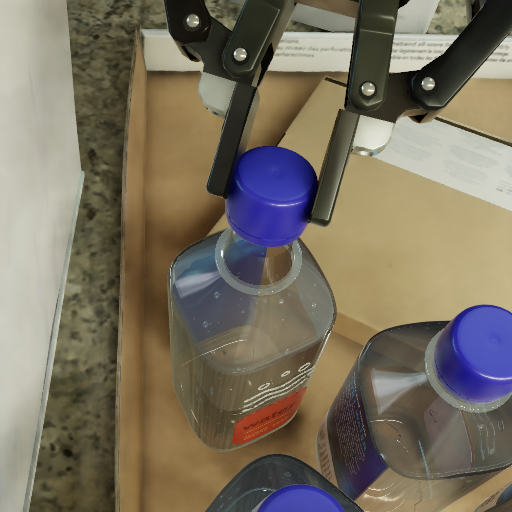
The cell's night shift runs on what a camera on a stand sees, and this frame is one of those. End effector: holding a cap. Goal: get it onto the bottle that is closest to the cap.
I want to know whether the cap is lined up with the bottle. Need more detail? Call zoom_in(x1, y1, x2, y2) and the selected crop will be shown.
zoom_in(200, 140, 320, 260)
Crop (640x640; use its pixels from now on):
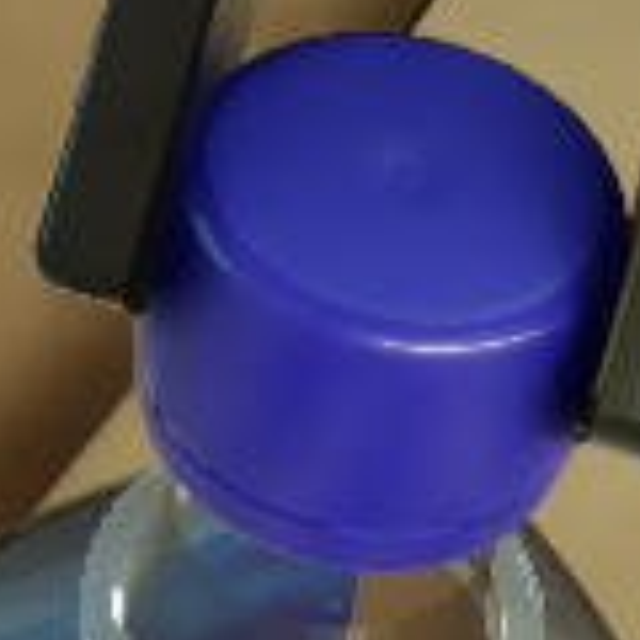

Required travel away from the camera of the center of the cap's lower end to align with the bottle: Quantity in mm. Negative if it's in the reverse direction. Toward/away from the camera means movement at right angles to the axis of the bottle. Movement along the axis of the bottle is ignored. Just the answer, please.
-2.7

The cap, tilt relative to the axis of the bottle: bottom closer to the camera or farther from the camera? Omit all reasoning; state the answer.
closer

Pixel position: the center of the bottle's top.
(337, 478)

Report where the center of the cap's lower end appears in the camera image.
(352, 409)

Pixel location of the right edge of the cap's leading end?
(567, 453)

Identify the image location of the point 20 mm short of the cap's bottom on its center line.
(402, 196)

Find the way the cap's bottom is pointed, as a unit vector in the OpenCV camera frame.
[-0.15, 0.62, 0.77]

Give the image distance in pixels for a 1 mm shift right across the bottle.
14.9

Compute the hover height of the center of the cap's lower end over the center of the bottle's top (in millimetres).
4.5 mm

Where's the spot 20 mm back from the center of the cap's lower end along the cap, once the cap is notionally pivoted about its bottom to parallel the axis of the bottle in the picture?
(383, 234)

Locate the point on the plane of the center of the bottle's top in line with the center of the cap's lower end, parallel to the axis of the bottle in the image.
(345, 445)
